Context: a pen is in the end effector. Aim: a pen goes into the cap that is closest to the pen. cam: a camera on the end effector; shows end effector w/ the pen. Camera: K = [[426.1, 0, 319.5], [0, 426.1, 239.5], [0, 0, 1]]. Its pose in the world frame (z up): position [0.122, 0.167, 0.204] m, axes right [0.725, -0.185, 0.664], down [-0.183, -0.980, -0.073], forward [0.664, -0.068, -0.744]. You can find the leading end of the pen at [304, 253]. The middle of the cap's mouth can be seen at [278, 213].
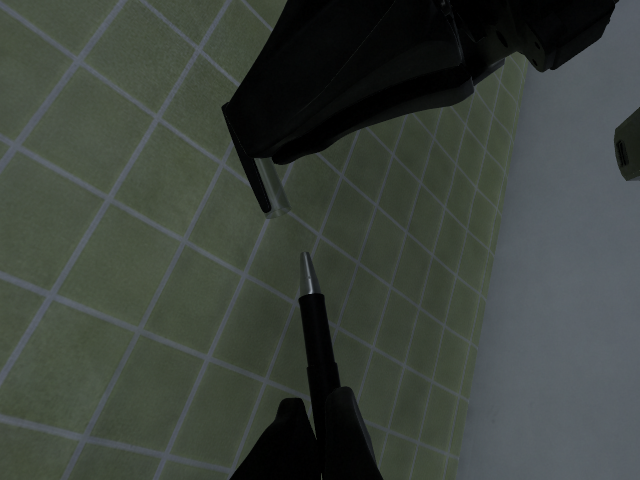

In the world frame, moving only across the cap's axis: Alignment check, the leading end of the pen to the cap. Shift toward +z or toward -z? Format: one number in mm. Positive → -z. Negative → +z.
5
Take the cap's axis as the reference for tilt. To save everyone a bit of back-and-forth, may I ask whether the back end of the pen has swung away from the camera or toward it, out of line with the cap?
Toward
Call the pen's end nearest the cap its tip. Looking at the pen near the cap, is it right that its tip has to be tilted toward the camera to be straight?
Yes
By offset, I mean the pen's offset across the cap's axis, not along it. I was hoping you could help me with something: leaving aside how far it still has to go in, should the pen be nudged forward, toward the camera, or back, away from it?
back
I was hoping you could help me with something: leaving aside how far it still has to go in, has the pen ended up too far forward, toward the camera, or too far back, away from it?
forward
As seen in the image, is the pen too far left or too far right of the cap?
Too far right
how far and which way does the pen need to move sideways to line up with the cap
3 mm left
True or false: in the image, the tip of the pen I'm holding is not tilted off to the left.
True
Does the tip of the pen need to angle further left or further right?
Further left
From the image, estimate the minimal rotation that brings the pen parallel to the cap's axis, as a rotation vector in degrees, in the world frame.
[3, 6, 18]
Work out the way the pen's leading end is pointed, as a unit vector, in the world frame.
[0.32, 0.89, -0.33]
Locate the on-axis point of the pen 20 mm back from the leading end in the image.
[313, 311]
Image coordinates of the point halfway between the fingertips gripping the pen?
[326, 416]
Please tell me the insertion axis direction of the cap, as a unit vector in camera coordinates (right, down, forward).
[-0.37, -0.91, 0.16]
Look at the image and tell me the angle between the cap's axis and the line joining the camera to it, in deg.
76
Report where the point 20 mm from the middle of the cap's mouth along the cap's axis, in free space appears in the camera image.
[299, 265]
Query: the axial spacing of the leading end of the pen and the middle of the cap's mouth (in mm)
17
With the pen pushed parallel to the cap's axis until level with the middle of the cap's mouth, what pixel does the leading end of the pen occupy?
[285, 206]
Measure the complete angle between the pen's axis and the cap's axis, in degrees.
19
